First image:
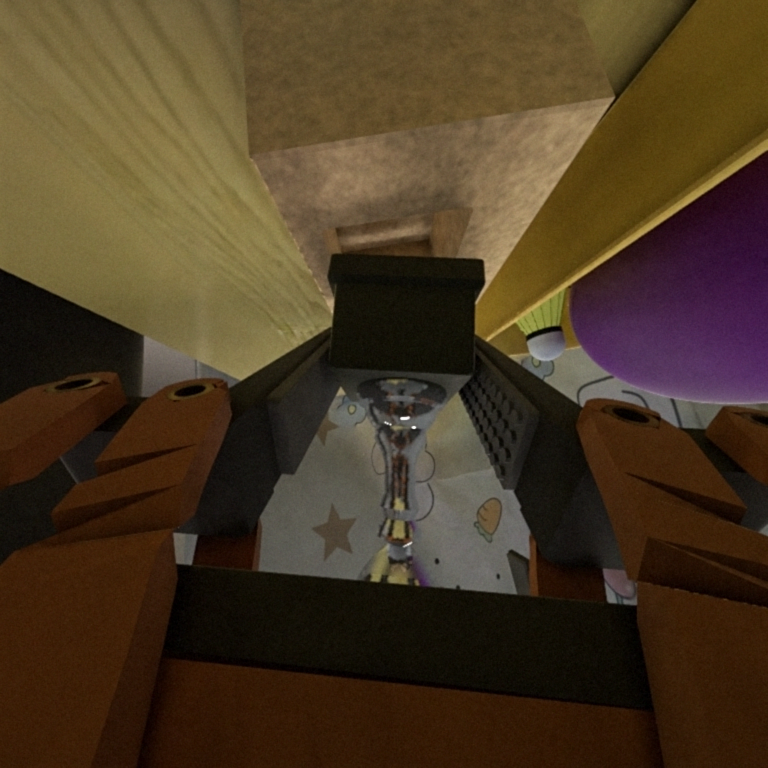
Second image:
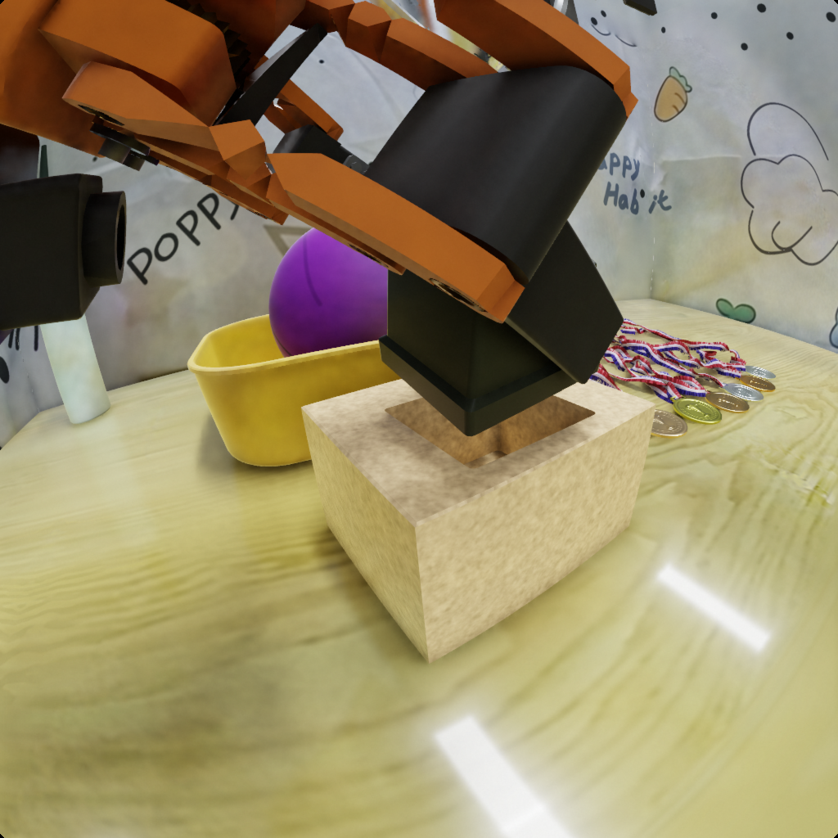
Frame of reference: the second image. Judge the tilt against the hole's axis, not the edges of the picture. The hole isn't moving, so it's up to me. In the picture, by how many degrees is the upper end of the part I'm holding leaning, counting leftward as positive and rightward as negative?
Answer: -2°

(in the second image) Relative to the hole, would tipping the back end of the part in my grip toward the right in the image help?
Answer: No

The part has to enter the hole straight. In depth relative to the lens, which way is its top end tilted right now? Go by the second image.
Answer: Toward the lens

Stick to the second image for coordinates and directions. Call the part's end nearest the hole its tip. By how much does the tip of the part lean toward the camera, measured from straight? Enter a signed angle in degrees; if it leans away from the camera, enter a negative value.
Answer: -14°

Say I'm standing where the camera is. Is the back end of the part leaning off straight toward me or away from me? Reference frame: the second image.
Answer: Toward
